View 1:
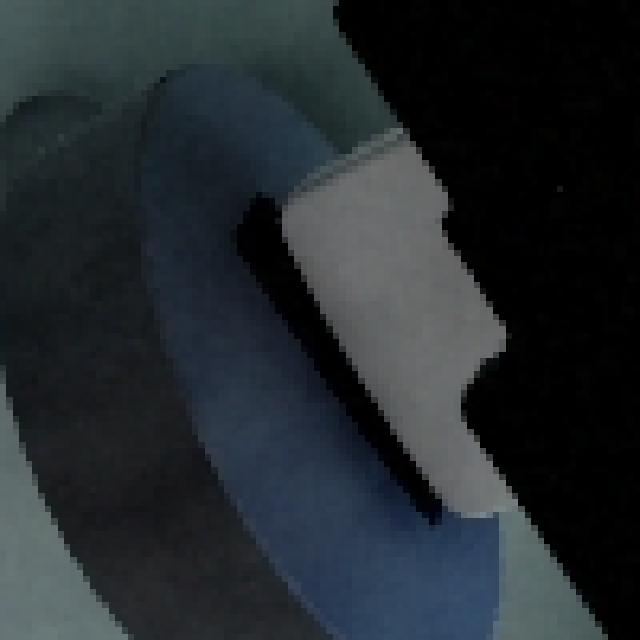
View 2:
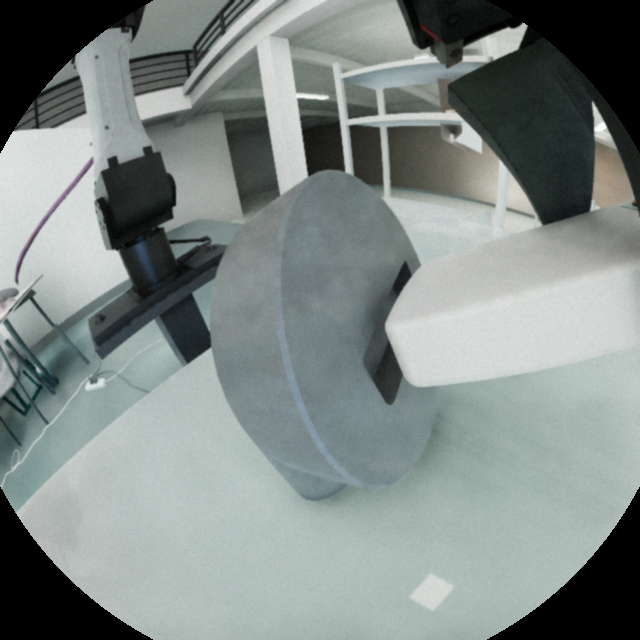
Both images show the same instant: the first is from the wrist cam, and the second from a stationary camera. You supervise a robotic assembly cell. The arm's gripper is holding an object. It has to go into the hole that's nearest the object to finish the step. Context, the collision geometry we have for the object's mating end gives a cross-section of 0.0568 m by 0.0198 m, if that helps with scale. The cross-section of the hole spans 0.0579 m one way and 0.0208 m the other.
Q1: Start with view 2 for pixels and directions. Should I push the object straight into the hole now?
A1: Not yet. Turn the object 9° counterclockwise, as seen from its rear end. Shift the object 2 mm down in the image. Then push it straight in.
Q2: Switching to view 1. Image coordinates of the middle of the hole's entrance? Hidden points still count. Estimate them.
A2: (349, 361)
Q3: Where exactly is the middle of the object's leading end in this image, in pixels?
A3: (370, 354)
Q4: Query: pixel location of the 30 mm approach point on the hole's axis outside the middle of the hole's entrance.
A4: (523, 282)
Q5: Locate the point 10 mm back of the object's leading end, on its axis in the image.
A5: (427, 328)
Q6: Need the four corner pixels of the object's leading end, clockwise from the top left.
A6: (300, 191), (460, 461), (441, 520), (266, 230)
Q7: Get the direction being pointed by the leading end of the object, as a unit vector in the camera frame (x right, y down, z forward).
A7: [-0.84, 0.41, 0.36]
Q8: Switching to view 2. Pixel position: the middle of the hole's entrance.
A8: (401, 320)
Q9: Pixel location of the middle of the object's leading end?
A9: (412, 312)
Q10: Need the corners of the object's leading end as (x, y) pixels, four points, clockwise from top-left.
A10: (416, 265), (430, 306), (401, 388), (376, 323)
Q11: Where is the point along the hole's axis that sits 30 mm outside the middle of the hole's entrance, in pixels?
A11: (493, 301)
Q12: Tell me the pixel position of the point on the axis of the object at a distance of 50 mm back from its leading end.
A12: (565, 273)
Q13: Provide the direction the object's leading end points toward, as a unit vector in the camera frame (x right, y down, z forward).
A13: [-0.75, 0.20, 0.63]
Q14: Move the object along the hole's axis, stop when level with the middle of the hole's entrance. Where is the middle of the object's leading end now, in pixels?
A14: (399, 314)
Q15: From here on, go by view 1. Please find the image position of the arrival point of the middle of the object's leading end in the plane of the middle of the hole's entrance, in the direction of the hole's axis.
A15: (346, 365)
